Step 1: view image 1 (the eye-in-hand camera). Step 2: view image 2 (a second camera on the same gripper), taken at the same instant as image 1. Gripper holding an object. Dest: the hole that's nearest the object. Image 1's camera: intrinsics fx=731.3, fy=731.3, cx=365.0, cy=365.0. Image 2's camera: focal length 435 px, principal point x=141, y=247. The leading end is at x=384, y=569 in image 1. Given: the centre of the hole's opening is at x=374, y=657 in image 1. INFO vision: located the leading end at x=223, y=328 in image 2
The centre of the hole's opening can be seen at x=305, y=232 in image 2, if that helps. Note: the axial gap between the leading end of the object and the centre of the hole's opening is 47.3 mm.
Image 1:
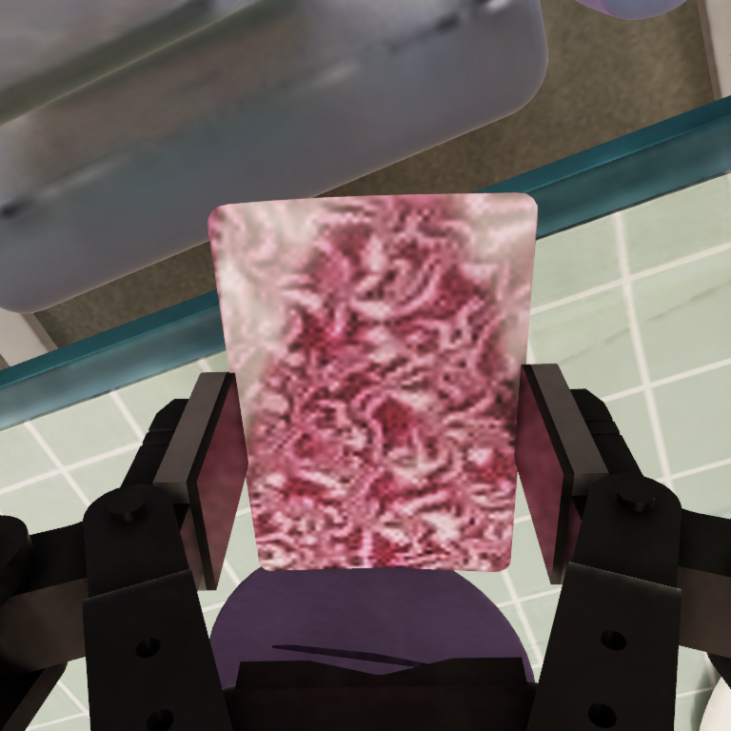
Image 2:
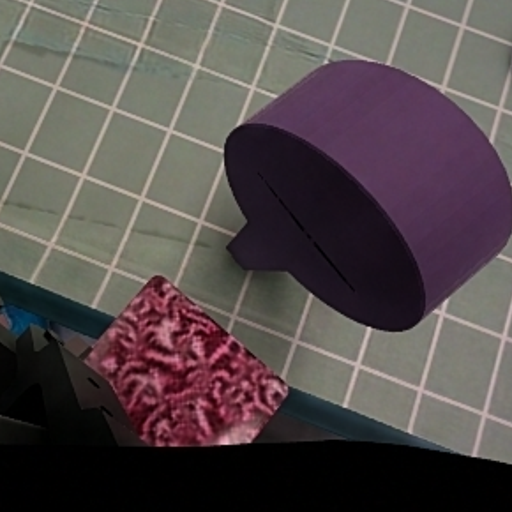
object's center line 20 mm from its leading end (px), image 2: x=183, y=378
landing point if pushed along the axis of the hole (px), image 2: x=334, y=238
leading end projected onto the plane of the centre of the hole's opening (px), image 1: x=352, y=702
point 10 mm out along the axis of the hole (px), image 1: x=381, y=632
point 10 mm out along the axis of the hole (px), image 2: x=284, y=249
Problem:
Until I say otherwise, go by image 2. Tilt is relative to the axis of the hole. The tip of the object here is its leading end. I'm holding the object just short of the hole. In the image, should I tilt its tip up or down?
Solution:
Down
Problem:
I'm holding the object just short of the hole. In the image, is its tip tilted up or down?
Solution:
Up
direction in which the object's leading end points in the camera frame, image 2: [0.65, -0.75, 0.12]
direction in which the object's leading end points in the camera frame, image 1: [0.04, 0.87, 0.49]
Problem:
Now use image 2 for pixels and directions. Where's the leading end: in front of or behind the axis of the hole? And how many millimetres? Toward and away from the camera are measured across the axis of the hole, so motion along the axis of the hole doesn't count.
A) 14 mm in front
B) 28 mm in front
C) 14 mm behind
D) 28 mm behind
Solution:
A
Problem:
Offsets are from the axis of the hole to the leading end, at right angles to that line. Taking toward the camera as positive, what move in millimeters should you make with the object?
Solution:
-14 mm
